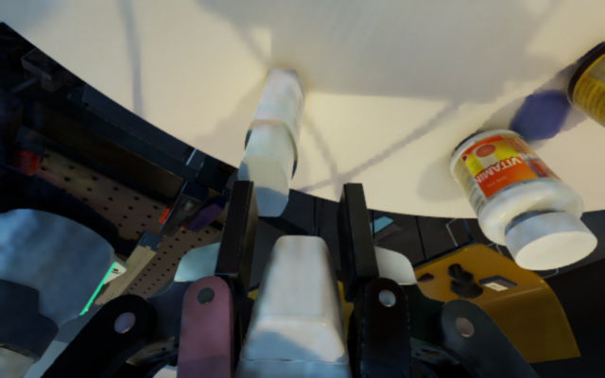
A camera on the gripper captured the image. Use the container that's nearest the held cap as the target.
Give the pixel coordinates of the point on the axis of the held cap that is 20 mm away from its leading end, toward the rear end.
(297, 326)
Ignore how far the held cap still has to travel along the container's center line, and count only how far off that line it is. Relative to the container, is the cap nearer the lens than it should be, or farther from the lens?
Farther
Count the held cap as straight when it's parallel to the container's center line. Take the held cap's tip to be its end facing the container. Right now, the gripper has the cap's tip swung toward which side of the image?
Right
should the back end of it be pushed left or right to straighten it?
right
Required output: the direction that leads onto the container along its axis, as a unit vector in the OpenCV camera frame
[0.05, -0.68, 0.73]
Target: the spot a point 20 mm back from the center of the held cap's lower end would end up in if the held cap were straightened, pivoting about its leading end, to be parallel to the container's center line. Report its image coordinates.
(296, 343)
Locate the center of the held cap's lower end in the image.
(299, 288)
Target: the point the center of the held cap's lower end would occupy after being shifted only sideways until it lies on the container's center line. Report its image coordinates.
(245, 268)
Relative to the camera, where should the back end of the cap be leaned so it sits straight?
Away from the camera
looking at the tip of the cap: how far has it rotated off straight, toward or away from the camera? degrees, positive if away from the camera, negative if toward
+28°
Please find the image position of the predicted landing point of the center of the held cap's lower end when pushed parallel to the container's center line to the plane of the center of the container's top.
(304, 209)
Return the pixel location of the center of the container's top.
(263, 189)
